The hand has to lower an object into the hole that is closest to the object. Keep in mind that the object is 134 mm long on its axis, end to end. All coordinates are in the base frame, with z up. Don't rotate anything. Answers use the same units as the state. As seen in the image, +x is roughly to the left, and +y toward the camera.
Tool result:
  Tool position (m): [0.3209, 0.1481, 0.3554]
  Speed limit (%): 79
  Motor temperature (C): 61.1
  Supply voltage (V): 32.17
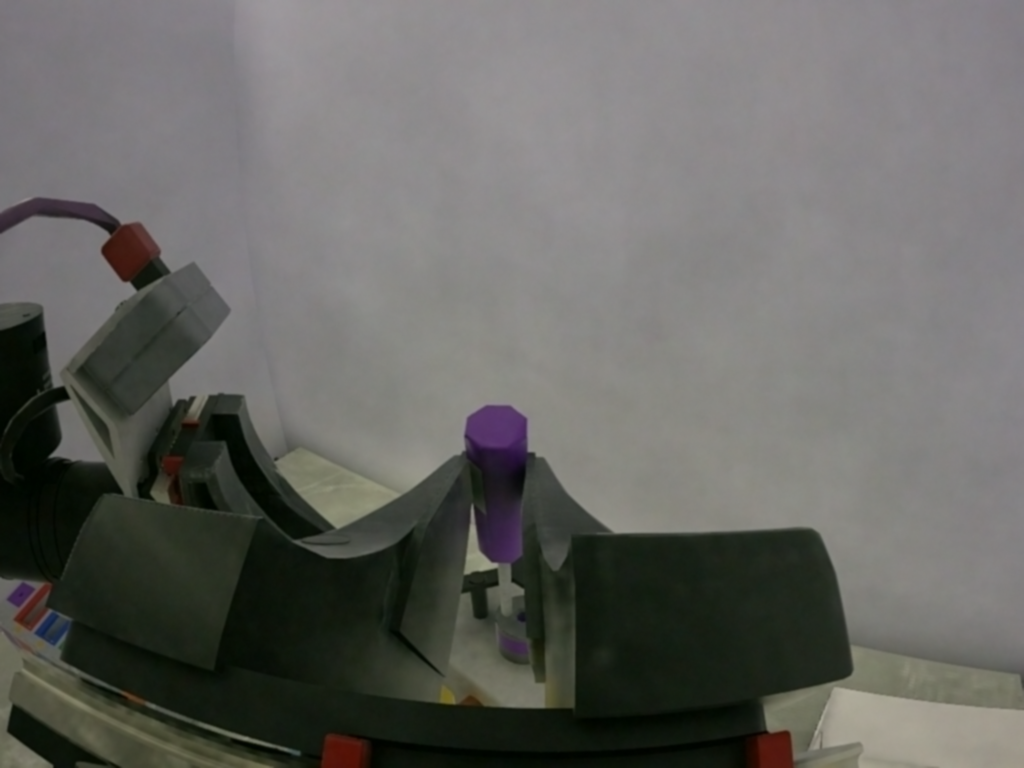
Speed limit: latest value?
79%
